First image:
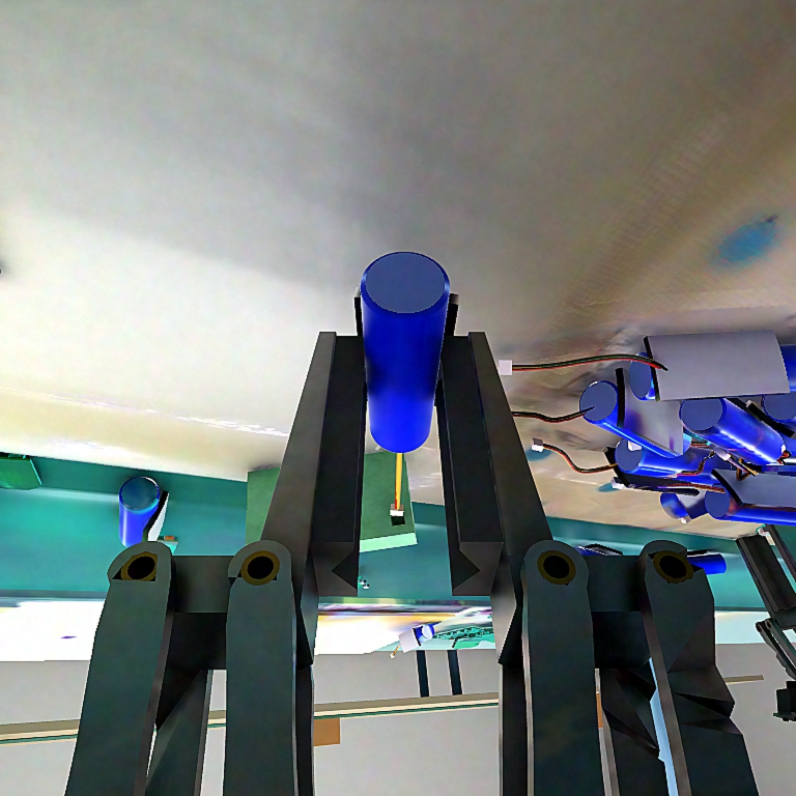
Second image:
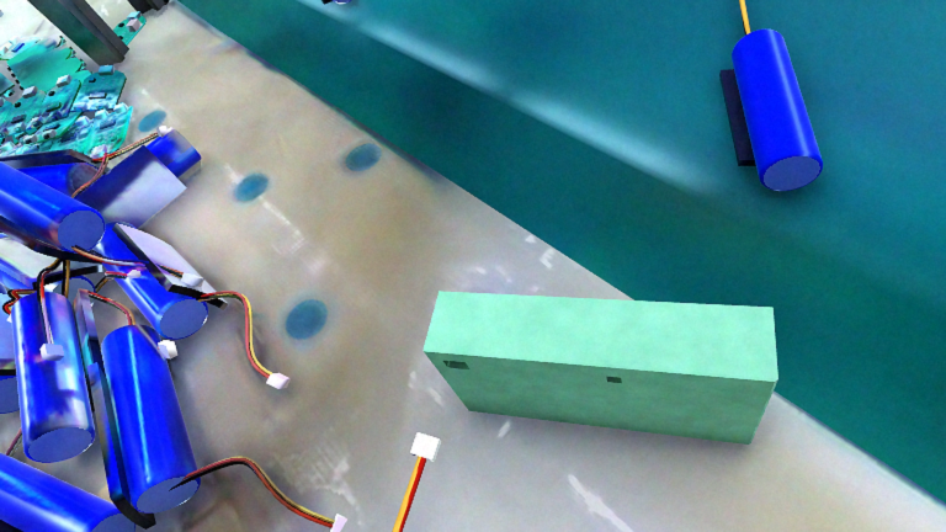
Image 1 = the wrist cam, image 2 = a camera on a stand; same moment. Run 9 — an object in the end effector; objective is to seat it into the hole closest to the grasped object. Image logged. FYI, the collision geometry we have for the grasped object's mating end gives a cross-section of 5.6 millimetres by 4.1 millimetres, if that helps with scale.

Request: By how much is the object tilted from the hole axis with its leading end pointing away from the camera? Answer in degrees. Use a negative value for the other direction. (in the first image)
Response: 3

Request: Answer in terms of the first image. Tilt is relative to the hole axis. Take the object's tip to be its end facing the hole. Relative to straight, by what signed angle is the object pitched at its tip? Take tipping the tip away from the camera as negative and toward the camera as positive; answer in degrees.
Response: -3°

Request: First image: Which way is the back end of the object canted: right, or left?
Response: It's canted right.

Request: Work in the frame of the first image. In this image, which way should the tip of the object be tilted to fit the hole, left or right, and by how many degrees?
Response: Right, 6 degrees

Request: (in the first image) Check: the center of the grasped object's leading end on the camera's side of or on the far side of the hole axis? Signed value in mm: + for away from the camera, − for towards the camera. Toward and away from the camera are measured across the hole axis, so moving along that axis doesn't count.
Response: -3.4

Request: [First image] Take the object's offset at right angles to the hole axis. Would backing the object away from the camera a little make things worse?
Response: No

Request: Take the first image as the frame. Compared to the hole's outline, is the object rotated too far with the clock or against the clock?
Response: with

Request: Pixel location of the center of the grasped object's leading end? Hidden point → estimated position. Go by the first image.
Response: [396, 511]

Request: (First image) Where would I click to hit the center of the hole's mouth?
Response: [397, 520]

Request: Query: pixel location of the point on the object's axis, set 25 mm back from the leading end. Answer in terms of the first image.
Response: [397, 491]

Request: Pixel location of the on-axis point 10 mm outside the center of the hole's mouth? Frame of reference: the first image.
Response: [395, 513]

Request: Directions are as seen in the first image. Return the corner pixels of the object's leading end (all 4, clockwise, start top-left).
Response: [390, 507], [403, 508], [403, 516], [390, 515]

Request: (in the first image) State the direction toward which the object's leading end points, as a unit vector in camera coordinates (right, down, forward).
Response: [-0.01, 0.51, 0.86]

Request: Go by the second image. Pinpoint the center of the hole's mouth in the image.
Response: [456, 365]

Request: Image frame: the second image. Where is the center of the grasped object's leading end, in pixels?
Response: [429, 436]

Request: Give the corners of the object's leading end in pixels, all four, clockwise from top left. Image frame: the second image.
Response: [417, 430], [439, 437], [441, 442], [420, 435]

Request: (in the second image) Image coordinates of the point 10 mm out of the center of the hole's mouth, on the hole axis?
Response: [447, 401]

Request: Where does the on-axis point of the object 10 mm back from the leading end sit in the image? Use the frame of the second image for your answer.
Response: [414, 478]

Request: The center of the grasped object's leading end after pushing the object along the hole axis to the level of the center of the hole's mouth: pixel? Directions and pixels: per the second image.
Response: [448, 359]

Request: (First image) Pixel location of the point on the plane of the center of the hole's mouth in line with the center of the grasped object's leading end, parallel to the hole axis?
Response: [401, 526]

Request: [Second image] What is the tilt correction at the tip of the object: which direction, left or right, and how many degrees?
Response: Left, 6°

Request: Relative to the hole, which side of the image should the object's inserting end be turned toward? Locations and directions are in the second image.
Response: Left
